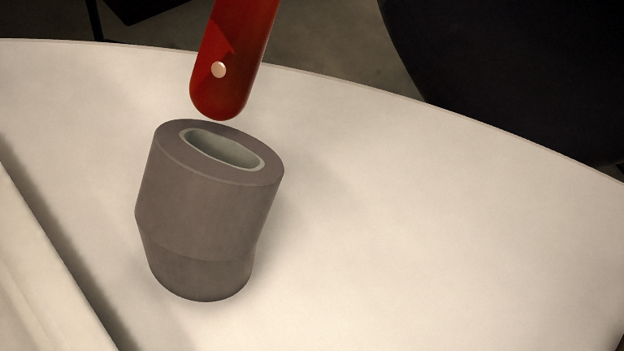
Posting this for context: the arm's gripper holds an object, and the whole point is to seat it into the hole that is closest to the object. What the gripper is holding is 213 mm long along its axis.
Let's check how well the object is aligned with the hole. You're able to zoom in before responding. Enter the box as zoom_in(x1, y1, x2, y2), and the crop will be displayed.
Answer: zoom_in(40, 0, 340, 300)
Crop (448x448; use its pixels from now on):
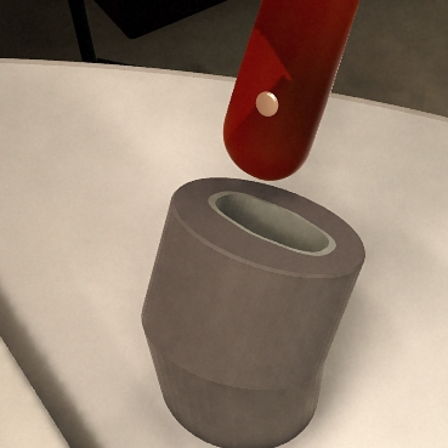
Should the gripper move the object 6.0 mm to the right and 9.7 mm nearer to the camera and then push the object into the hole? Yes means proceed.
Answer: Yes. It's already straight, so go ahead.
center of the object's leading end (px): x=254, y=175
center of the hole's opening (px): x=272, y=222
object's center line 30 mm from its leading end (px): x=301, y=31
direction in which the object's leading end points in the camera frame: [-0.36, 0.84, 0.39]
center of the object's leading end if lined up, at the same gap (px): x=279, y=202
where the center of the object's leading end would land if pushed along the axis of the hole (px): x=248, y=194
